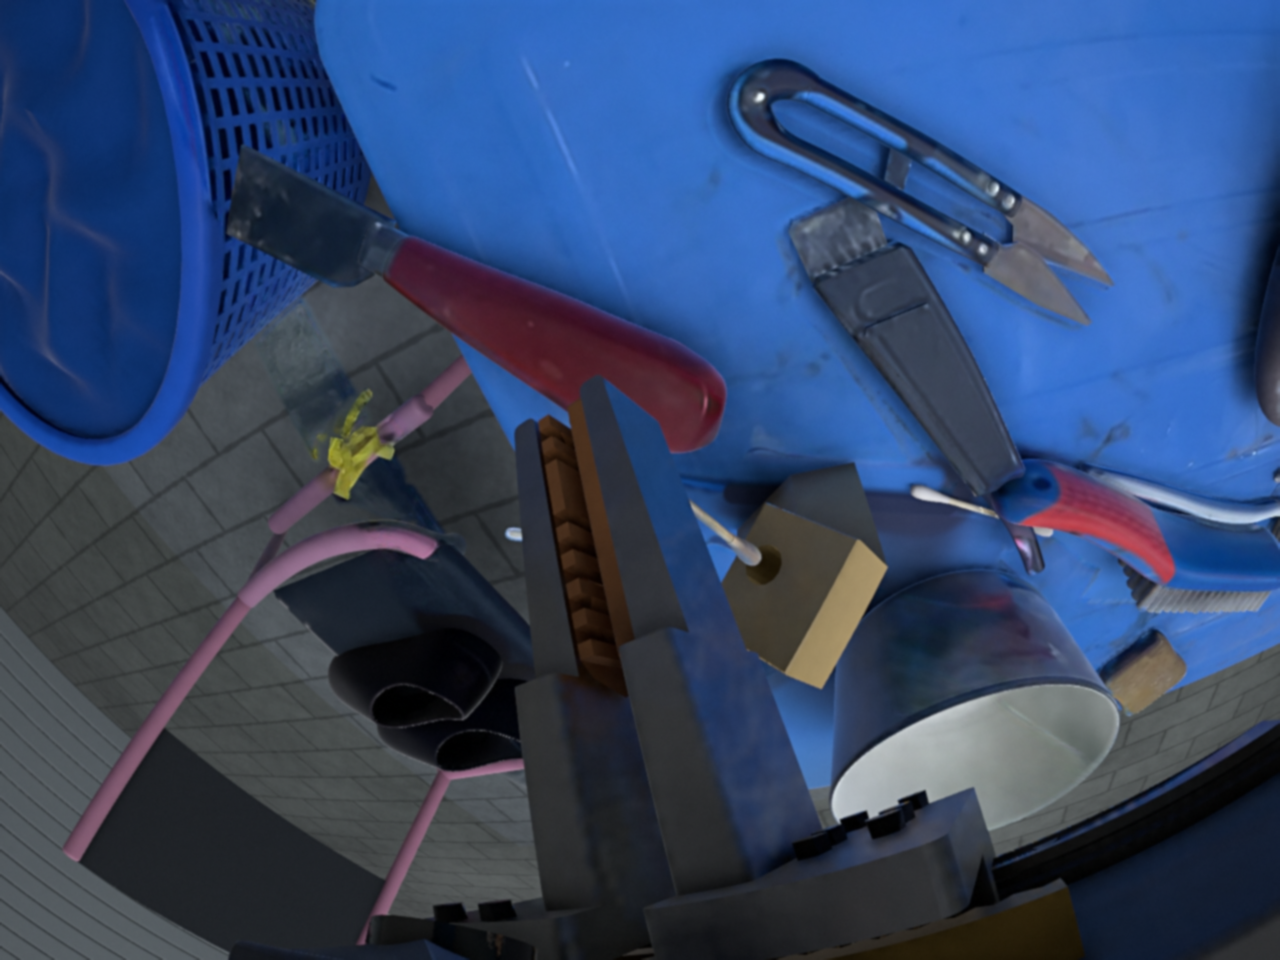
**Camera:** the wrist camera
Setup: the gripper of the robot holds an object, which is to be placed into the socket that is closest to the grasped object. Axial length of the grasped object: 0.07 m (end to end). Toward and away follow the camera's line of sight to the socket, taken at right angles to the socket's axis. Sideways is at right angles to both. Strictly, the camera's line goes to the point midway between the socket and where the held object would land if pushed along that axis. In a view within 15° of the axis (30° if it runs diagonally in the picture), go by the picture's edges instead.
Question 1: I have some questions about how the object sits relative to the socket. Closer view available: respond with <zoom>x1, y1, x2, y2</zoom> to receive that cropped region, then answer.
<zoom>640, 500, 800, 660</zoom>
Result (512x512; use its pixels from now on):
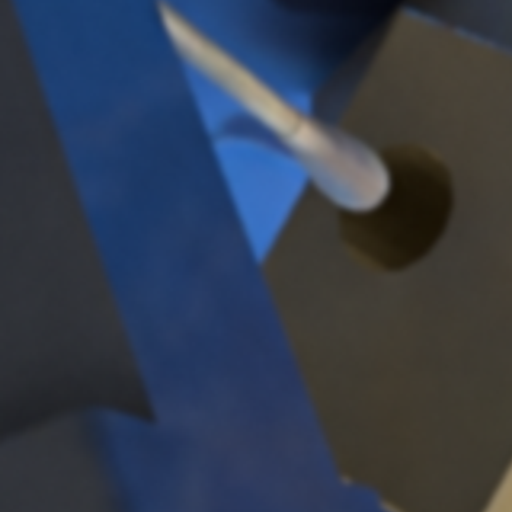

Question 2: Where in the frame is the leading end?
[370, 189]

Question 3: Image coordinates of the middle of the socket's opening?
[395, 207]

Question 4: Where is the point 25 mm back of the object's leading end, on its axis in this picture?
[219, 68]

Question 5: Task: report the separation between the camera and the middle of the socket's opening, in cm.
15.6 cm

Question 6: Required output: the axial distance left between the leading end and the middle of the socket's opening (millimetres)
7 mm

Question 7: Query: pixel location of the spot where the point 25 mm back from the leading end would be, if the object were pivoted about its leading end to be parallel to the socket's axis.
[174, 58]

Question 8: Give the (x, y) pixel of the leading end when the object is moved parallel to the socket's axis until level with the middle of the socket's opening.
[416, 220]

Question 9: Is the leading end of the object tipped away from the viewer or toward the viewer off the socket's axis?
away

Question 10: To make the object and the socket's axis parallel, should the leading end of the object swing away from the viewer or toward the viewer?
toward

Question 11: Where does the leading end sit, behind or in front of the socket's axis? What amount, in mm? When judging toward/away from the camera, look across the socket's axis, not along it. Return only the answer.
in front, 2 mm
